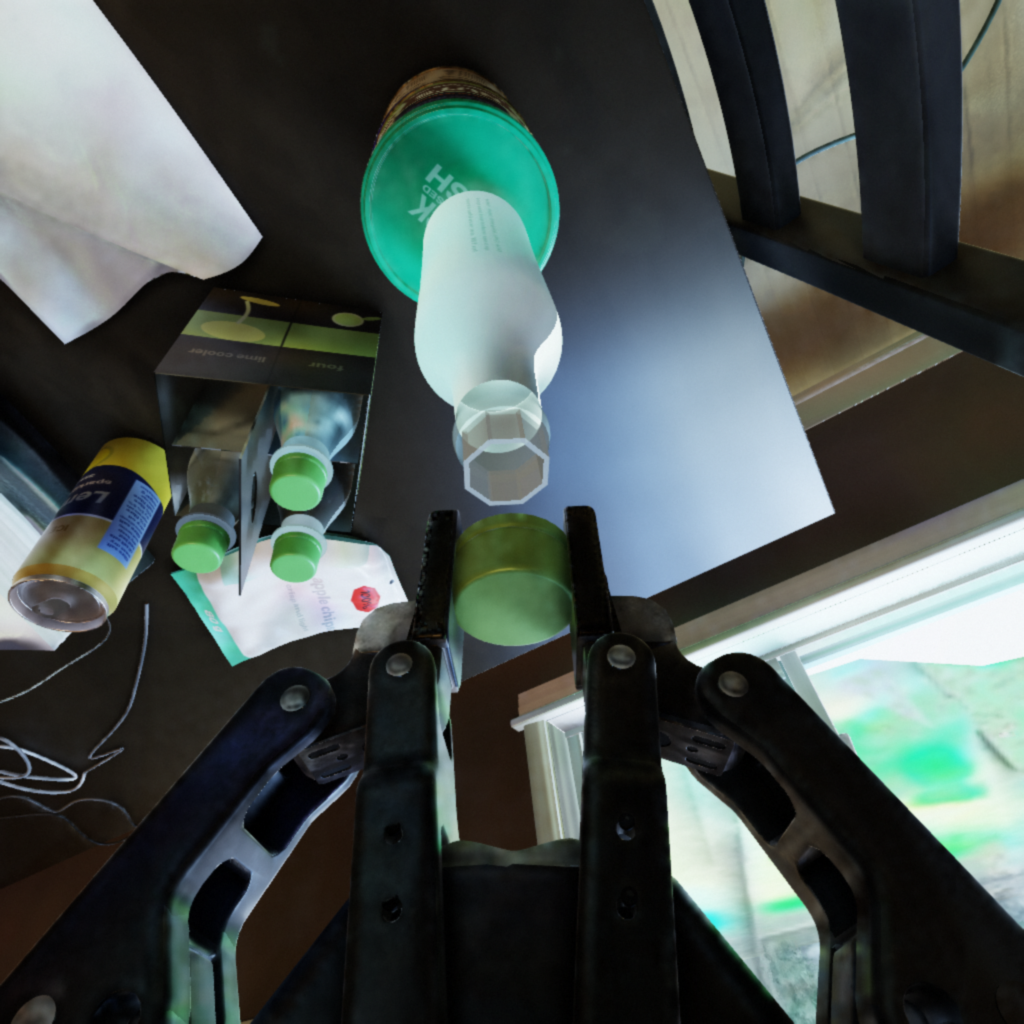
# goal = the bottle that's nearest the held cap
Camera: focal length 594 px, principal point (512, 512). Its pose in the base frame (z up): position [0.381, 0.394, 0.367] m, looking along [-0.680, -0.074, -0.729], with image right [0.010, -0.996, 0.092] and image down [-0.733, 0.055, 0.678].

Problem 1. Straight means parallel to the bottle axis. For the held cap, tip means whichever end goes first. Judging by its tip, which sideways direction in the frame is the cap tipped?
Right

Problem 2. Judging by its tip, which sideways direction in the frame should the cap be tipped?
Left

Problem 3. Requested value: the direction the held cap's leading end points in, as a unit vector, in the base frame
[0.00, -0.08, -1.00]

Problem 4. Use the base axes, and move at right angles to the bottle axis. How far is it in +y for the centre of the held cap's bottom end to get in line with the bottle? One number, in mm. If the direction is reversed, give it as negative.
-0.1

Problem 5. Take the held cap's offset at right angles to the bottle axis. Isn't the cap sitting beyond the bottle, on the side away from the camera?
Yes

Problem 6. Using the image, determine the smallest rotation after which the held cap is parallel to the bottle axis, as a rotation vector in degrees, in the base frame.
[5, 0, 0]

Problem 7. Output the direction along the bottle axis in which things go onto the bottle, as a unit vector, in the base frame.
[0.00, 0.00, -1.00]

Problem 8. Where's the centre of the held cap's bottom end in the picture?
(513, 555)

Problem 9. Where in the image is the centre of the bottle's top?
(506, 473)

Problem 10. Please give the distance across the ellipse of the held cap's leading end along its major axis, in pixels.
118 px

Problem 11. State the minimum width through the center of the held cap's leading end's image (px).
81 px

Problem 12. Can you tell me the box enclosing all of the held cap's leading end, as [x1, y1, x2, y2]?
[453, 512, 571, 593]

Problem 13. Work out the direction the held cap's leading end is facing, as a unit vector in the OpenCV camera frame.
[-0.01, -0.68, 0.73]

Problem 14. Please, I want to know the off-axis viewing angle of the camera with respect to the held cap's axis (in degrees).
47 deg

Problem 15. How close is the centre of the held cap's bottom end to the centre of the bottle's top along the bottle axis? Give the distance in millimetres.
19.3 mm

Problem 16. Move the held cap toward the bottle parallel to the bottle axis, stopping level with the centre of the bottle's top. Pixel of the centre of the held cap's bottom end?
(506, 500)

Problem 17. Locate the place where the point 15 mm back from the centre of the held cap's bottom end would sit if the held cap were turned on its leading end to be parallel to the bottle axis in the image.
(519, 607)
